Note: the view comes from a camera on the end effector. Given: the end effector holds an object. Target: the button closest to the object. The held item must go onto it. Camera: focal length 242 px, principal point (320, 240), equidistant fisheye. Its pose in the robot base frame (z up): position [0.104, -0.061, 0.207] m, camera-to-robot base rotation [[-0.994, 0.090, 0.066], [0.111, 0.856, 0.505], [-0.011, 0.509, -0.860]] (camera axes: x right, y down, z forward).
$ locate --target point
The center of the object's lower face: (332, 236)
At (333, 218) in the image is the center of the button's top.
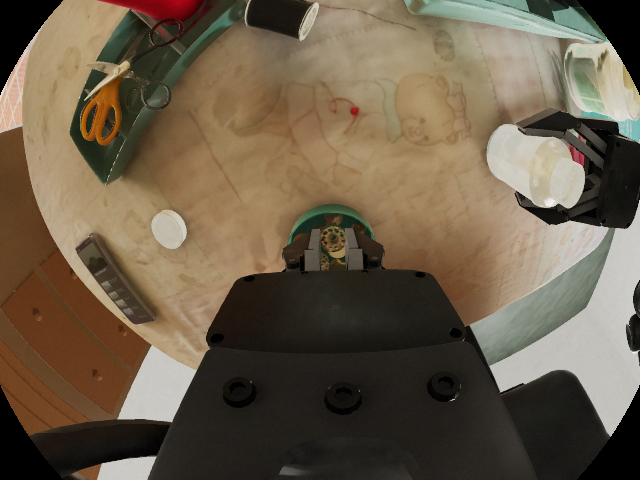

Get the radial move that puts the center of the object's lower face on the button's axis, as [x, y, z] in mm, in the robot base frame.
[-1.9, 0.7, 0.0]

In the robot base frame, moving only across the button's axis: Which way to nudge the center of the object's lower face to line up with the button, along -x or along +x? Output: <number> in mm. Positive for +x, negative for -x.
-2

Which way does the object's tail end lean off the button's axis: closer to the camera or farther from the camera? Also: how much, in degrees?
Closer, 15°

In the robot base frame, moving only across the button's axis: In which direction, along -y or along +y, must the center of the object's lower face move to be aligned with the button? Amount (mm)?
+y, 1 mm

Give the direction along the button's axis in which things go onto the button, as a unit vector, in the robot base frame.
[0.00, 0.00, -1.00]

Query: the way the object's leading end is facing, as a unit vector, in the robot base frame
[0.00, 0.27, -0.96]
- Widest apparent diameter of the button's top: 19 px
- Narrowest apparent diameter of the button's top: 17 px
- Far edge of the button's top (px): (333, 226)
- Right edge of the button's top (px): (343, 217)
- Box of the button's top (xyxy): [323, 209, 342, 226]
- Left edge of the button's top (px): (323, 219)
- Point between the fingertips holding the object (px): (332, 245)
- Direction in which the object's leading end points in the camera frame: [0.04, -0.26, 0.96]
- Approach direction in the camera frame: [0.01, -0.51, 0.86]
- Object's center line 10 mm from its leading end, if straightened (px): (332, 242)
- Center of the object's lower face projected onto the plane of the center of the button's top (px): (331, 217)
